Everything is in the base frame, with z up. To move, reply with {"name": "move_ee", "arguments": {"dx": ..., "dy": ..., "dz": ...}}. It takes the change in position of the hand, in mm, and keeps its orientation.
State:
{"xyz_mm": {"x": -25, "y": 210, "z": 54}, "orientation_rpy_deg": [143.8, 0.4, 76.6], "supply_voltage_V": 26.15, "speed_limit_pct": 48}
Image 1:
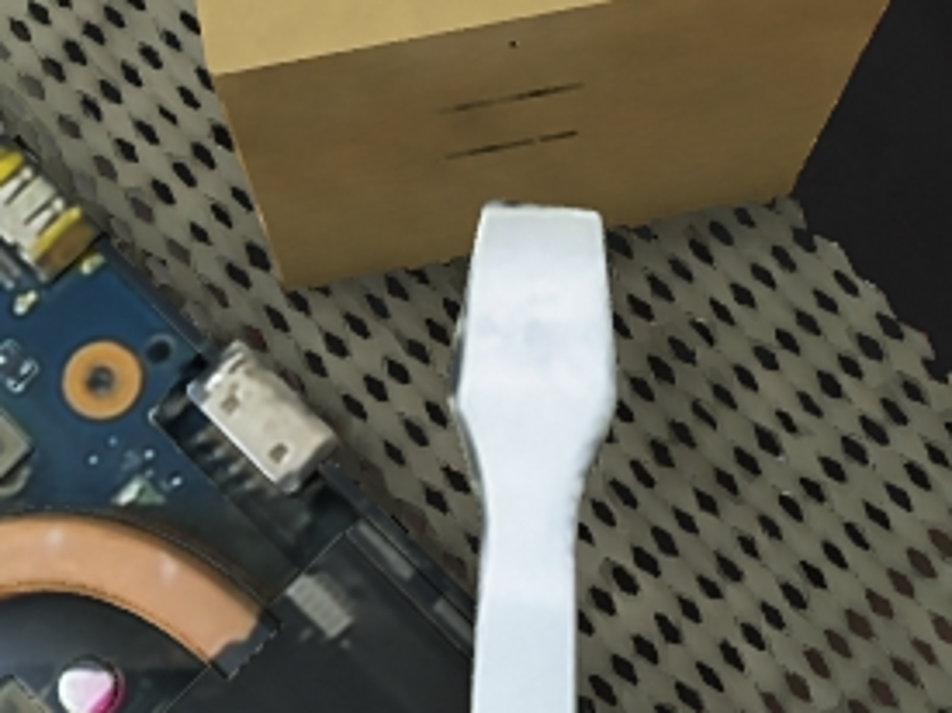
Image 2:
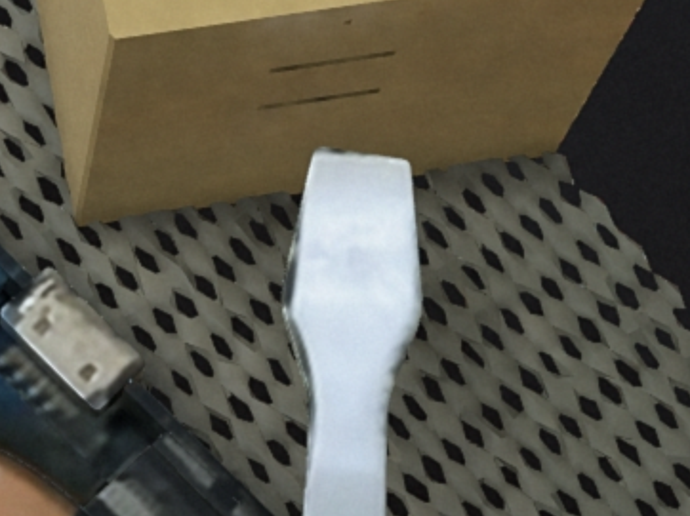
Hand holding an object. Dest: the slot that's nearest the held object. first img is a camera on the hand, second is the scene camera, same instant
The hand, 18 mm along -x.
{"name": "move_ee", "arguments": {"dx": -18, "dy": 0, "dz": 0}}
